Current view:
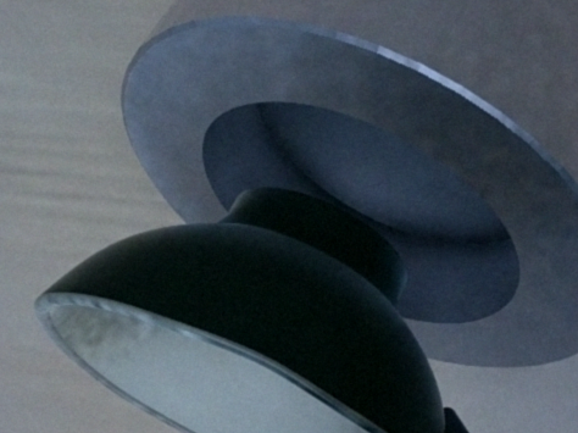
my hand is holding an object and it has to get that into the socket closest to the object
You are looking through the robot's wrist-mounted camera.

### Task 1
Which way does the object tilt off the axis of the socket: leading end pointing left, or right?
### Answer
left

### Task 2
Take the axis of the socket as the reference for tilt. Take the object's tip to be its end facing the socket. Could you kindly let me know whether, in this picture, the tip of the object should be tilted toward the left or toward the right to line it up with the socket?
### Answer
The tip should be tilted toward the right.

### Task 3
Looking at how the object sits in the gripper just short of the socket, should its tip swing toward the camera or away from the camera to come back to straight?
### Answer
Its tip should swing 3° away from the camera.

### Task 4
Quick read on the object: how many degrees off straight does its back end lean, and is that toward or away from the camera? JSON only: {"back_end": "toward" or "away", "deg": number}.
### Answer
{"back_end": "away", "deg": 3}

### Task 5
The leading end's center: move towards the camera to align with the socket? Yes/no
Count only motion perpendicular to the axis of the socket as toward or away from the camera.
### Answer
no

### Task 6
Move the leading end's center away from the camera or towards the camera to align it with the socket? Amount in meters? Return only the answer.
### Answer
0.005 m away
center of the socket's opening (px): [354, 225]
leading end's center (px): [319, 244]
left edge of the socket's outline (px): [201, 143]
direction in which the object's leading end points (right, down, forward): [0.40, -0.83, 0.39]
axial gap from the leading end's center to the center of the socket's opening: 0.009 m
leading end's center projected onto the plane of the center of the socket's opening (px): [341, 204]
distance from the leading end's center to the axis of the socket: 0.006 m
